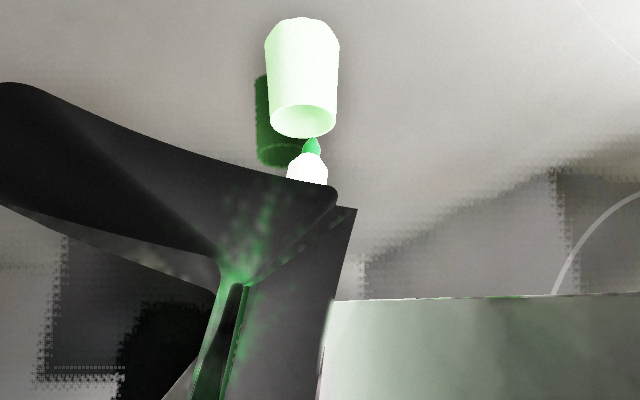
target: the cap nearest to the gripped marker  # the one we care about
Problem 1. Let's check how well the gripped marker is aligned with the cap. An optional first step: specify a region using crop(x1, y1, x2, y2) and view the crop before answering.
crop(220, 50, 370, 200)
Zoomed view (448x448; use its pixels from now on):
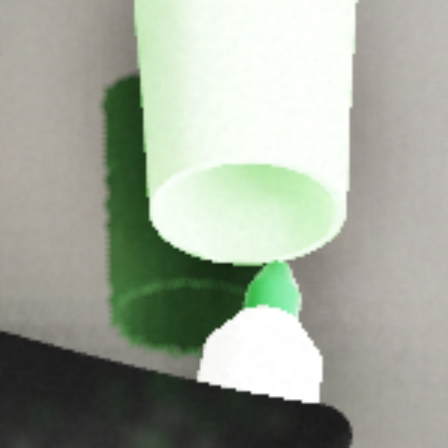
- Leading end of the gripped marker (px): x=278, y=265
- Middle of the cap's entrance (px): x=248, y=214
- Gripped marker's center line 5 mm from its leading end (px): x=270, y=315
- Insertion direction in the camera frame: [-0.03, -0.93, 0.36]
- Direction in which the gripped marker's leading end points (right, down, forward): [0.13, -0.87, 0.47]
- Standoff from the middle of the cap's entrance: 2.7 mm
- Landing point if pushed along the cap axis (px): x=277, y=236
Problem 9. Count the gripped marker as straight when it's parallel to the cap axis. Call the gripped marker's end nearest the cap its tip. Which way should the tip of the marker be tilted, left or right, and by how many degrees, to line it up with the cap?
Left, 9 degrees
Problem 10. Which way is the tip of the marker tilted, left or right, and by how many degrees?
Right, 9 degrees
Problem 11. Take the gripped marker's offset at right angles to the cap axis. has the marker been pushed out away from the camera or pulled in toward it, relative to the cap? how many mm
pushed out away from the camera, 3.3 mm
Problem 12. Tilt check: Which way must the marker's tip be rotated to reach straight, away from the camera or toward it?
The tip must be rotated 7° toward the camera.
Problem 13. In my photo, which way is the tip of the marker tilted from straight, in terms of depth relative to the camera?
Away from the camera
